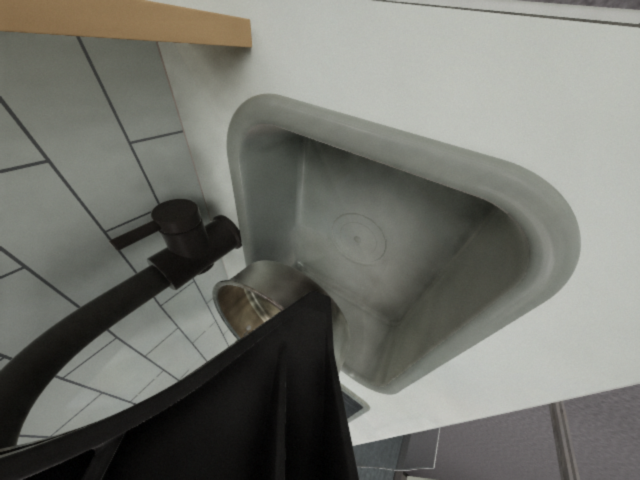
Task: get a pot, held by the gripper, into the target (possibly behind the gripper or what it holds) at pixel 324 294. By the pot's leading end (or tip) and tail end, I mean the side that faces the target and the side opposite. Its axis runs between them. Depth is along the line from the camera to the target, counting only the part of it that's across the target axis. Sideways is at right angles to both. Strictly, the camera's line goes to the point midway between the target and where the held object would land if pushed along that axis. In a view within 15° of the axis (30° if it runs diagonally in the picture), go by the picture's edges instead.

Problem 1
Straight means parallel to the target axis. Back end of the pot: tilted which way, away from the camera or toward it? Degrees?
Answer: Toward the camera, 4°

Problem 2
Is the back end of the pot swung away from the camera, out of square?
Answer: No

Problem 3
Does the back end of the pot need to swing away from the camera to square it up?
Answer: Yes

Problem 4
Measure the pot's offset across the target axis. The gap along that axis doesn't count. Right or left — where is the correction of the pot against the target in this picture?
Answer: Right

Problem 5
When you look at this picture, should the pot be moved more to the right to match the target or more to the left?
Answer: right
